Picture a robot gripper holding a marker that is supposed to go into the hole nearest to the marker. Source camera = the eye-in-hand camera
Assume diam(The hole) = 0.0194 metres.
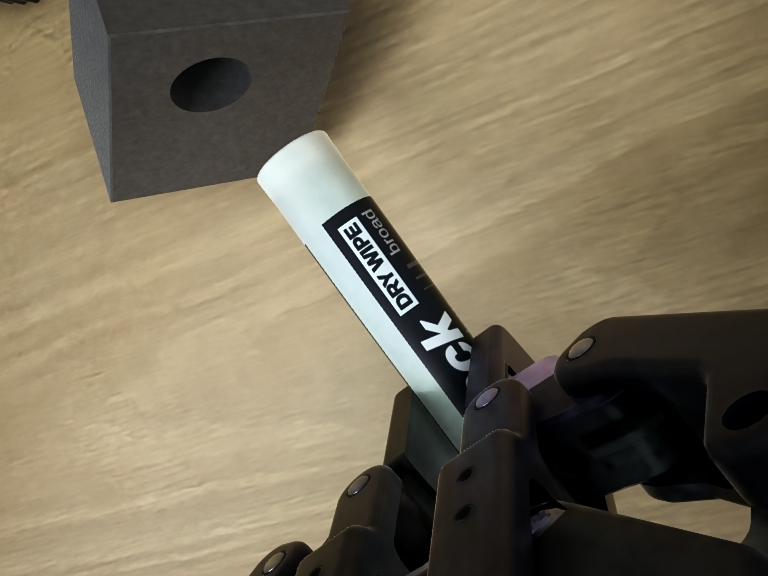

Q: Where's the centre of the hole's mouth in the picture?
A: (211, 85)

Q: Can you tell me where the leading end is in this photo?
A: (290, 156)

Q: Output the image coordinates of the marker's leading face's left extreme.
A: (256, 179)

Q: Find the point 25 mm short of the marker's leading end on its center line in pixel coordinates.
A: (357, 247)

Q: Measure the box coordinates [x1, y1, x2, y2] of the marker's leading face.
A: [255, 129, 325, 182]

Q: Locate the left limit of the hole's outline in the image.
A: (171, 99)

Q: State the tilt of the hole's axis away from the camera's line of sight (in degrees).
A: 54.1

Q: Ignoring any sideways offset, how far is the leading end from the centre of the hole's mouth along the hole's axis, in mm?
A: 26.6 mm

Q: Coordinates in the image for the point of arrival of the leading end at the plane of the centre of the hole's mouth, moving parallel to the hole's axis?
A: (254, 60)

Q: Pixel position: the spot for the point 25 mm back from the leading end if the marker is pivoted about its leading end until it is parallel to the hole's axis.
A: (328, 254)

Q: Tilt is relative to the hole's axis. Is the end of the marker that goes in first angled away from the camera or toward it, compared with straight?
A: toward

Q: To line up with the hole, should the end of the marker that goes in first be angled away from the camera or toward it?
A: away

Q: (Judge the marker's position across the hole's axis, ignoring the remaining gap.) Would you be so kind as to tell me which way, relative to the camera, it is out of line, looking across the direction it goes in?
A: Toward the camera

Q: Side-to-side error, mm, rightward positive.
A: 11.1 mm

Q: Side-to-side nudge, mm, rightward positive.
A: -11.1 mm

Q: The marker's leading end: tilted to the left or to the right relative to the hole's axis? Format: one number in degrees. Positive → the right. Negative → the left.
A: -15.1
